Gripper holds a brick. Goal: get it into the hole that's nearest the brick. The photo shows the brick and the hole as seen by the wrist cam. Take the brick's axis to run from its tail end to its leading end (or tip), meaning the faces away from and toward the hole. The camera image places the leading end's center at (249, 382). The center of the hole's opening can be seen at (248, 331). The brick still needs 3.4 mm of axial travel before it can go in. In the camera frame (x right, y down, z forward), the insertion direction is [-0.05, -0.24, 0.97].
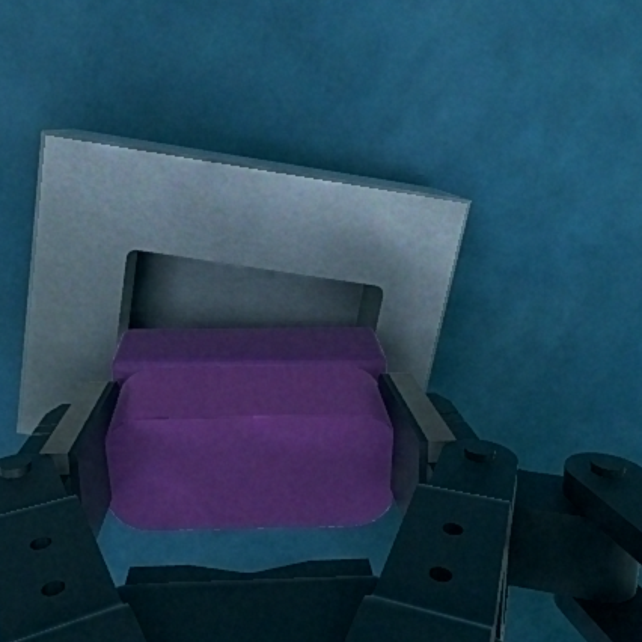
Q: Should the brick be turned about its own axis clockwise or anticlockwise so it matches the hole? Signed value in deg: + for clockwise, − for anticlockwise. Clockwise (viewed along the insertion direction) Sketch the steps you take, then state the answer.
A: Across its leading end, its midline runs from (126, 383) to (371, 380)
Matched to the hole, that would run from (126, 366) to (368, 397)
So it's rolled about 9° anticlockwise
So: 9

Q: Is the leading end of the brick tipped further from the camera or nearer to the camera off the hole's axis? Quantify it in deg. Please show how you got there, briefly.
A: Leading end at (249, 382)
30 mm back along its center line: (251, 450)
If it were straight, that would be at (253, 434)
The difference has a component of 16.4 px further from the camera
At about 4.08 px/mm, that's 16.4 / 4.08 = 4.0 mm
Its tail end leans asin(4.0 / 30) = 8° that way, so its leading end points nearer to the camera
So: 8° nearer

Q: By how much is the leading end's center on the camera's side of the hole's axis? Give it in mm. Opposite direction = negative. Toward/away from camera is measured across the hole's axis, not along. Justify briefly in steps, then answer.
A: Leading end at (249, 382), hole at (248, 331)
Gap along the axis ≈ 3.4 mm
Pushed straight in, it lands at (249, 377)
Its miss has a component of 45.7 px further from the camera
Scale that way ≈ 3.5 px/mm
Offset = 45.7 / 3.5 = 13.1 mm
So: -13.1

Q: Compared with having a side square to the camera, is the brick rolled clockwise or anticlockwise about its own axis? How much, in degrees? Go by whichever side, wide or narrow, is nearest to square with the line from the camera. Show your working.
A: Across its leading end, its midline runs from (126, 383) to (371, 380)
Square to the camera, that would run from (126, 386) to (371, 378)
So it's rolled about 1° clockwise
So: 1° clockwise

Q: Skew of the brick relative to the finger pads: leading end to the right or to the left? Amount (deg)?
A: 0°

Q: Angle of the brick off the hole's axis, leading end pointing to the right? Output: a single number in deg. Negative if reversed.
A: 1

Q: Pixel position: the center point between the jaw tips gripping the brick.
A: (250, 419)

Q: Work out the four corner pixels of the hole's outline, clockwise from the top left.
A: (127, 248), (385, 287), (359, 408), (112, 375)

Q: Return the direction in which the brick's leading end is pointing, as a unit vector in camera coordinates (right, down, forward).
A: [-0.04, -0.37, 0.93]

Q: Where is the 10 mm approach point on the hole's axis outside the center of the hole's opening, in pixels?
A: (249, 344)

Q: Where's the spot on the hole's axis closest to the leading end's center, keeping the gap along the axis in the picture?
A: (248, 335)
